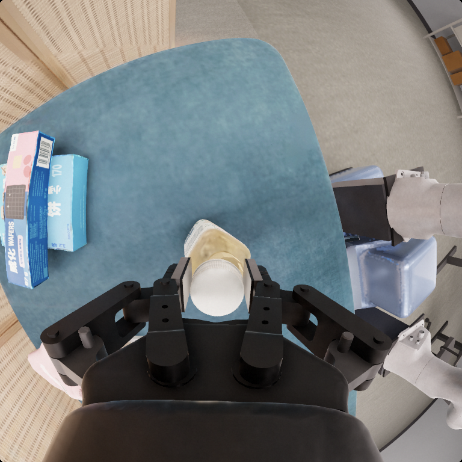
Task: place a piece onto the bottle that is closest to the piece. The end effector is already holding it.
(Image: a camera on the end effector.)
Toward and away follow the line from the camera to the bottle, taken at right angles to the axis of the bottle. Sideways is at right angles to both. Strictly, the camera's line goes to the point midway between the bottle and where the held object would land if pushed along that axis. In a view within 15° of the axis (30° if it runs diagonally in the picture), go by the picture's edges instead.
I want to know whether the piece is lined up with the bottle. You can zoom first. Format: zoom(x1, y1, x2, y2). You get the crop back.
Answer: zoom(160, 200, 280, 320)
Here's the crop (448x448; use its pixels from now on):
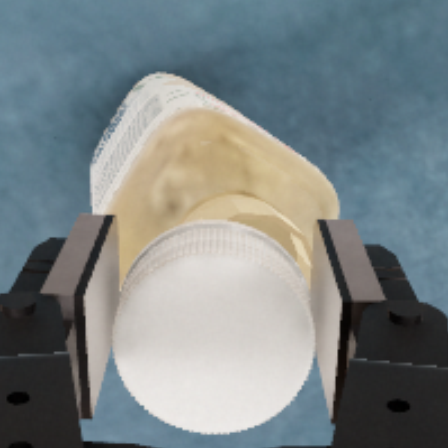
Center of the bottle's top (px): (250, 280)
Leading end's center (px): (214, 311)
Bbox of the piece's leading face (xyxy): [118, 218, 310, 396]
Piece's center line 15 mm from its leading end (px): (213, 339)
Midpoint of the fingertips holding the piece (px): (214, 277)
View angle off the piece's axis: 20.1°
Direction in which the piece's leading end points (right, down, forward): [-0.05, -0.12, 0.99]
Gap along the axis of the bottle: 24 mm
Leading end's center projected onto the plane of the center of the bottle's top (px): (198, 275)
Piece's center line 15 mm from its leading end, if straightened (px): (227, 339)
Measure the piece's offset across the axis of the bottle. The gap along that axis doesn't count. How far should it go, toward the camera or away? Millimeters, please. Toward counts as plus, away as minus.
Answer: -7 mm
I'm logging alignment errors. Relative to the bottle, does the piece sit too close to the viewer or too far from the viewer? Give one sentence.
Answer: It sits too close to the viewer.
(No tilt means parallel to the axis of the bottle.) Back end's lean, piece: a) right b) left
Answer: b
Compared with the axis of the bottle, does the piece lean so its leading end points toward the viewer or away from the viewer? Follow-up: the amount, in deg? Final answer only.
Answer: Away, 4.3°
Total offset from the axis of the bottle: 12 mm
